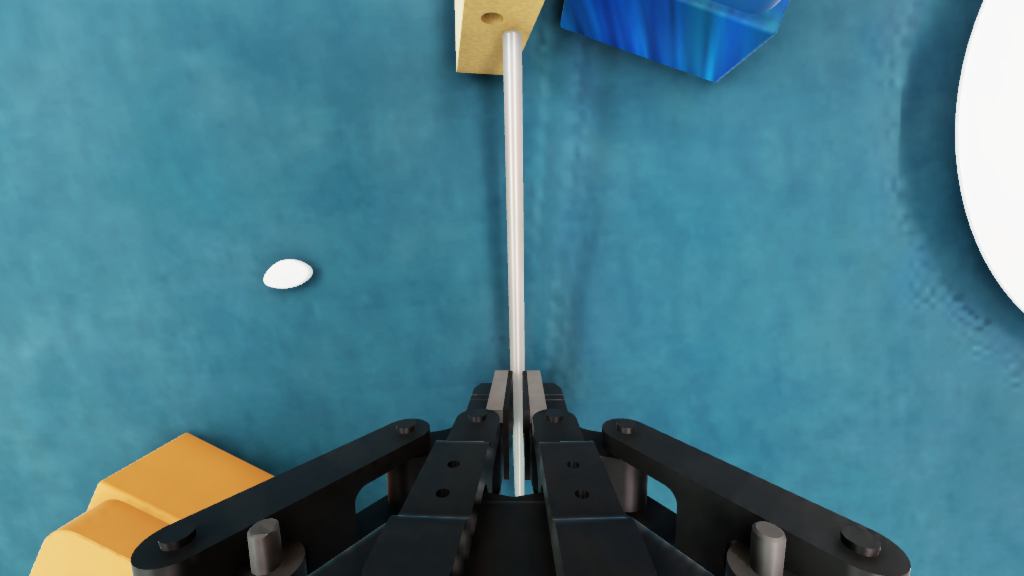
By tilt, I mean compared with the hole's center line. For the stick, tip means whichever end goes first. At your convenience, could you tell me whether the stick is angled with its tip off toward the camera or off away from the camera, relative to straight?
Toward
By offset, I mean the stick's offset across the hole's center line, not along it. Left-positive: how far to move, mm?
6.0 mm
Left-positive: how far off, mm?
-6.0 mm
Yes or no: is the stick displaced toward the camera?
No
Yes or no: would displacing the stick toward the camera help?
Yes
